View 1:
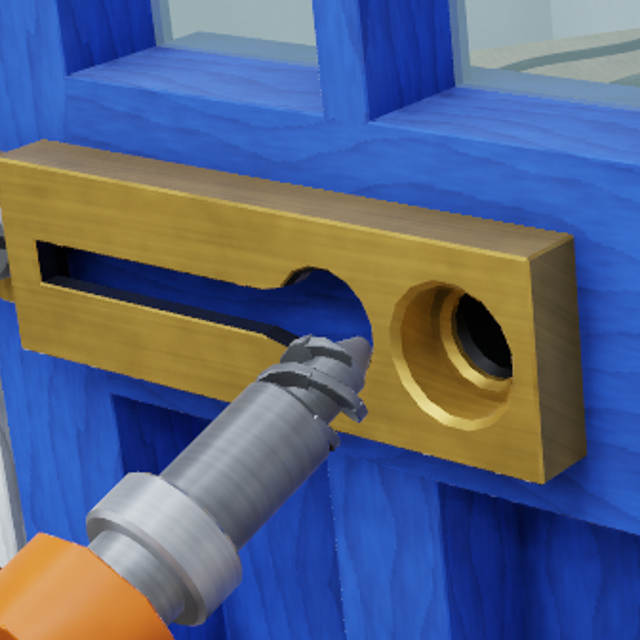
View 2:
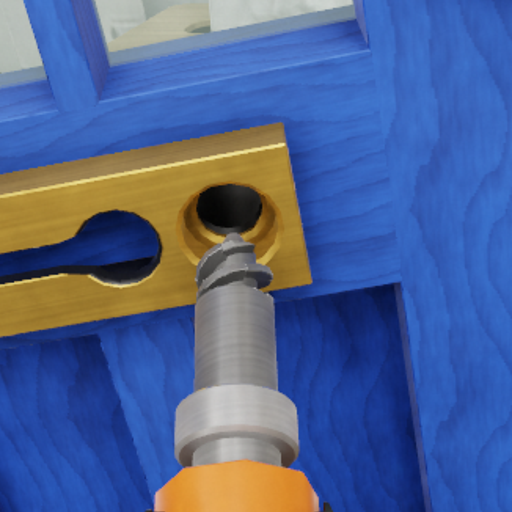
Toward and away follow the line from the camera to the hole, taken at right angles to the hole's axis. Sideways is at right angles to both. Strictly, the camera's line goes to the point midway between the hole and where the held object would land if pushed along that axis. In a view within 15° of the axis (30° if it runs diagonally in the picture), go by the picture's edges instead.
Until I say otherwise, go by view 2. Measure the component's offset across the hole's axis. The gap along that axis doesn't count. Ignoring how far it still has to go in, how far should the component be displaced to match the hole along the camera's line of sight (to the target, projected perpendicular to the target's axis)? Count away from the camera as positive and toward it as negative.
+9 mm
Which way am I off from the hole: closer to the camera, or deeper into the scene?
Closer to the camera.
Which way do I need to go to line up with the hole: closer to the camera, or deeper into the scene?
Deeper into the scene.
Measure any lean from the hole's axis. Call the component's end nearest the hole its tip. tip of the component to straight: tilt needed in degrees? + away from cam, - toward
+22°
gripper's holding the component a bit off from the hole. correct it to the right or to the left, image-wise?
to the left
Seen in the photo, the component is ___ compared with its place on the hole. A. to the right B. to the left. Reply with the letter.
A
